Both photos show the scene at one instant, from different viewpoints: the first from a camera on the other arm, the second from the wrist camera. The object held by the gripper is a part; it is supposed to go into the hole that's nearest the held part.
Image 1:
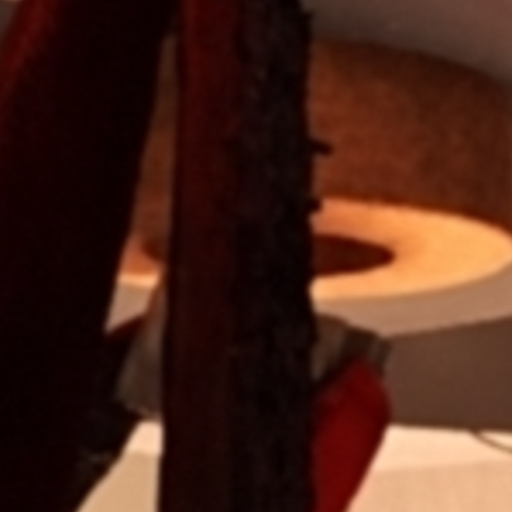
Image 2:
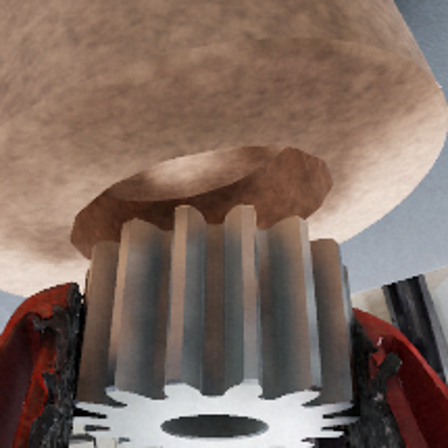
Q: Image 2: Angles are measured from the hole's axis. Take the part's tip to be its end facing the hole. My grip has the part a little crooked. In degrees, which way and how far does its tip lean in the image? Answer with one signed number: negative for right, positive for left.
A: -12°
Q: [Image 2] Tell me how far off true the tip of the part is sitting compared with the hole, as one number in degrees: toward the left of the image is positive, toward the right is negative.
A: -12°
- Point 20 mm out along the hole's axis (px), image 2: [232, 334]
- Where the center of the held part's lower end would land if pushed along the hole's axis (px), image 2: [203, 224]
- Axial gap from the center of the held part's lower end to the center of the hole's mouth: 9.6 mm
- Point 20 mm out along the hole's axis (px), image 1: [264, 364]
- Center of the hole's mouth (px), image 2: [204, 218]
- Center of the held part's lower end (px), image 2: [216, 277]
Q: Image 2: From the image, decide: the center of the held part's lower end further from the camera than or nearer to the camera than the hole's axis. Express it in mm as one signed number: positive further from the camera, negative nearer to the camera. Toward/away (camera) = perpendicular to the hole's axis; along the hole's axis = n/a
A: 2.4
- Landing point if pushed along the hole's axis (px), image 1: [278, 257]
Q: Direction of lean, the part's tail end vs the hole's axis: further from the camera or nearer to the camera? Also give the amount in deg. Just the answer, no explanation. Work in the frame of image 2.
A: Nearer, 12°
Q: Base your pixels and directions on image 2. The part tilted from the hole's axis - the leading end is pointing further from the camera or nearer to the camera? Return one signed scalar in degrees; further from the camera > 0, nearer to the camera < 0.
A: 12
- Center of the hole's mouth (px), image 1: [268, 255]
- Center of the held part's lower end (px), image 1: [276, 309]
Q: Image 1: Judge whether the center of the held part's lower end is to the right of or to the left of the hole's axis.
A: Right
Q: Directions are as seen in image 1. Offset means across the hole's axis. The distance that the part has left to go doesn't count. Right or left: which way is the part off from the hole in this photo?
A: It's off to the right.
